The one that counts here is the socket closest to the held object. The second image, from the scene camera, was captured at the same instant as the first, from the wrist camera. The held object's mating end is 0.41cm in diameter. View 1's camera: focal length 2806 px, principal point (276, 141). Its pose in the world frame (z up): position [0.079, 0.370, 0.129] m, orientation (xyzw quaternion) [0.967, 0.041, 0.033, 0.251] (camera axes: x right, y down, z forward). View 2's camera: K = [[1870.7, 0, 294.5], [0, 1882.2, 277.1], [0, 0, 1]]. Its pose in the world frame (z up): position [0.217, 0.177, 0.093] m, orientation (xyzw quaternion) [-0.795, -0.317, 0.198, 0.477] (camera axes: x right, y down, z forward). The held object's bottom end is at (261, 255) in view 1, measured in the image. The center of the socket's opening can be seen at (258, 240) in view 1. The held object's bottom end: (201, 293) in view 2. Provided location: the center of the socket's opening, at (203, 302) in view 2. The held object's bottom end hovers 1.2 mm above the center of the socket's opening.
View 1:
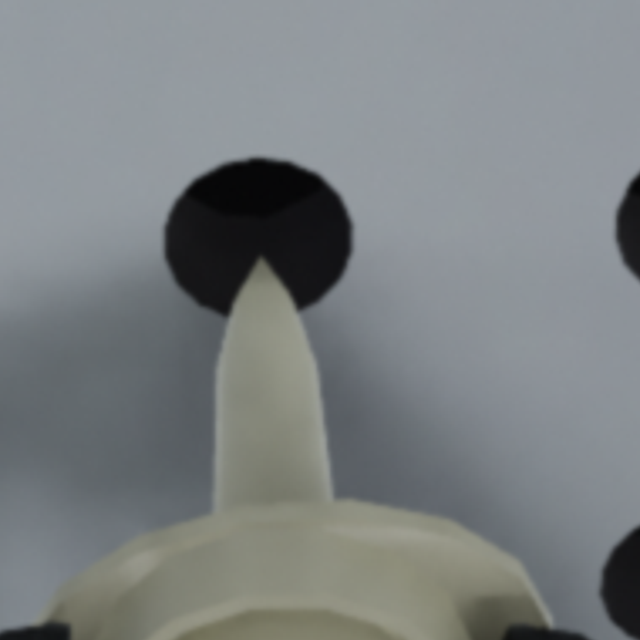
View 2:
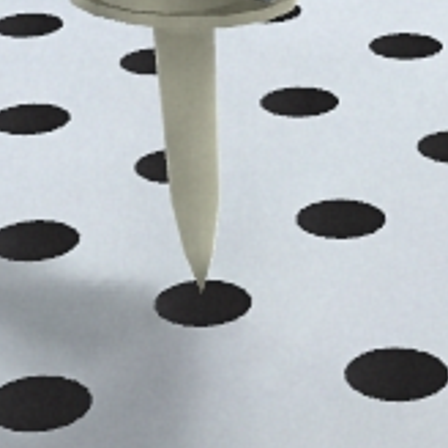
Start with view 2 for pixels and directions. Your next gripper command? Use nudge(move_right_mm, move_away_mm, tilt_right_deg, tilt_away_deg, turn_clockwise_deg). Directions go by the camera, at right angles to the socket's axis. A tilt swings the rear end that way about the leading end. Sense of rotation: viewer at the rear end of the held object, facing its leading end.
nudge(0.1, 0.2, 1, 1, 0)
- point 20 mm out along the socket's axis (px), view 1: (273, 458)
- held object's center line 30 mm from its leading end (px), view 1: (278, 623)
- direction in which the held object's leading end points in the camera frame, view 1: [-0.03, -0.51, 0.86]
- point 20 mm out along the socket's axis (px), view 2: (195, 124)
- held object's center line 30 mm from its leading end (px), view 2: (183, 18)
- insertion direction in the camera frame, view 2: [0.01, 0.88, 0.47]
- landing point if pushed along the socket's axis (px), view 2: (202, 304)
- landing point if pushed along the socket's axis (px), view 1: (260, 244)
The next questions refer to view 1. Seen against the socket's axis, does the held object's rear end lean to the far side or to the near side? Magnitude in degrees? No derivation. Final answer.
far side, 1°
